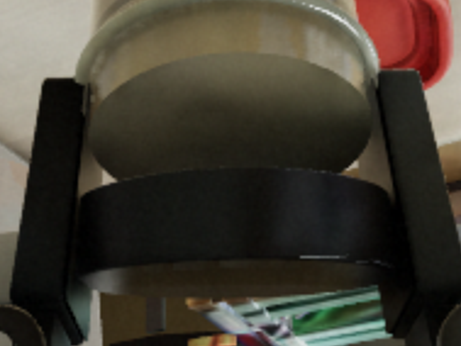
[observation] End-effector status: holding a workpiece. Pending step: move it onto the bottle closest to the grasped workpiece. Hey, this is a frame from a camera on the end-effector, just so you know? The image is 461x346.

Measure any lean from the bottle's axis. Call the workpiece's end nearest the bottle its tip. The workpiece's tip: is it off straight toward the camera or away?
Toward, by 15°.

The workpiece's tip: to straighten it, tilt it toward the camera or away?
Away, by 15°.

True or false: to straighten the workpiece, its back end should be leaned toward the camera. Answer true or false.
true

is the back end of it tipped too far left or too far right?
left

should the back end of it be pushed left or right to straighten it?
right

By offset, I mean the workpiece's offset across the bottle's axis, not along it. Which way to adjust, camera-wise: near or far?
Near.

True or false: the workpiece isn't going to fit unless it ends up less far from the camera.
True
